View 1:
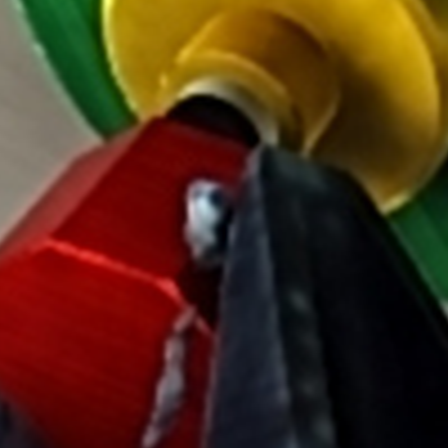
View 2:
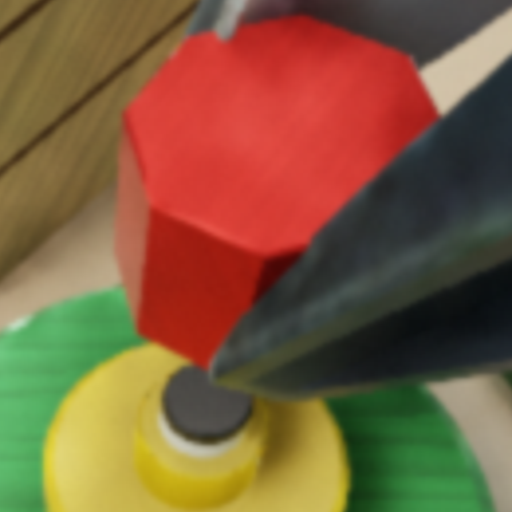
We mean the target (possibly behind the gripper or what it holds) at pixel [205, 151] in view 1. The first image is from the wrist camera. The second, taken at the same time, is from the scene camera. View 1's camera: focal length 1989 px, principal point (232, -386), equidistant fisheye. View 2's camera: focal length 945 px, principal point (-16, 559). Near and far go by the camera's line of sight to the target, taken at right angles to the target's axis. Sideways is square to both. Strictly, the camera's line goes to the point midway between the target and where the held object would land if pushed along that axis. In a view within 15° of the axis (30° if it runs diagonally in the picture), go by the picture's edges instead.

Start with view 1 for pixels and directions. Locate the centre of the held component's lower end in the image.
(210, 244)
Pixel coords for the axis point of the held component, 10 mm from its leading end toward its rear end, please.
(141, 333)
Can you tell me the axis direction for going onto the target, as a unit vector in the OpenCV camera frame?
[0.43, -0.34, 0.84]
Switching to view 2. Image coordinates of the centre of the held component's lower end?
(247, 272)
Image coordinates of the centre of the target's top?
(208, 397)
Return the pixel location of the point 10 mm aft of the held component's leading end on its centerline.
(271, 179)
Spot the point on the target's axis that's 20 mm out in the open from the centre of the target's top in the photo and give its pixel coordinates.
(244, 239)
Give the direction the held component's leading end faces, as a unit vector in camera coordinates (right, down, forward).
[0.09, 0.38, 0.92]
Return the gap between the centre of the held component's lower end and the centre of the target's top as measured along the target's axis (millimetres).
10.3 mm
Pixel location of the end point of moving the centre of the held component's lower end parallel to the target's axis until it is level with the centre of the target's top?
(228, 348)
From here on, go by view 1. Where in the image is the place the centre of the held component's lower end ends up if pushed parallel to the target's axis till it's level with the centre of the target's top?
(273, 161)
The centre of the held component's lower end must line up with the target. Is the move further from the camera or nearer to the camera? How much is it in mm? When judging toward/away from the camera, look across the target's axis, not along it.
Further, 3.4 mm
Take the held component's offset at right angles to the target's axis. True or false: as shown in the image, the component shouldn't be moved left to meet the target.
False
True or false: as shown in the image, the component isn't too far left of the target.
True
